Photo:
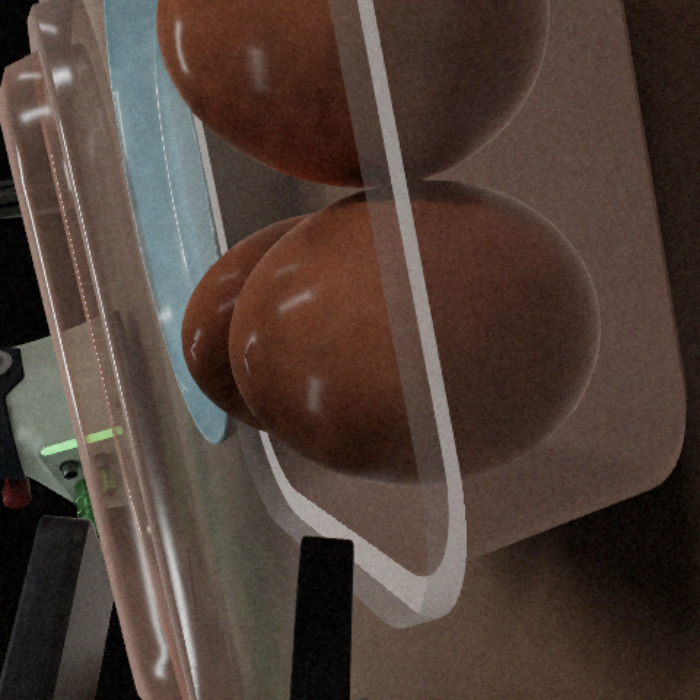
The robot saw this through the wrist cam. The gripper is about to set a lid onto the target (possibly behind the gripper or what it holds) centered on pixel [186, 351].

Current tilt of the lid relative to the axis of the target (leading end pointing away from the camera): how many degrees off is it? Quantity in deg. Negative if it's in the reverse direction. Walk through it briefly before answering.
If it were straight, the lid would be seen about 85° from end-on
It's seen about 86° from end-on
Its back end leans 86 - 85 = 1° away from the camera, so its leading end points towards the camera
Final answer: -1

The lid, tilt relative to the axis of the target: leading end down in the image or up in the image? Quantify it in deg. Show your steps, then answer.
Leading end at (141, 363)
10 mm back along its center line: (82, 377)
If it were straight, that would be at (82, 376)
The difference has a component of 1.0 px down in the image
At about 6.07 px/mm, that's 1.0 / 6.07 = 0.2 mm
Its back end leans asin(0.2 / 10) = 1° that way, so its leading end points up in the image
Final answer: Up, 1°

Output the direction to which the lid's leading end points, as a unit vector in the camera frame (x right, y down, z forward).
[0.96, -0.23, 0.16]

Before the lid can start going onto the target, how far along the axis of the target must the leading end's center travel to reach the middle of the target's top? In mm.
8.1 mm

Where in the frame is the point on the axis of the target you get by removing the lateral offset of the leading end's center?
(140, 361)

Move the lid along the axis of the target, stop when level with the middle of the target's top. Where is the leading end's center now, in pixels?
(188, 353)
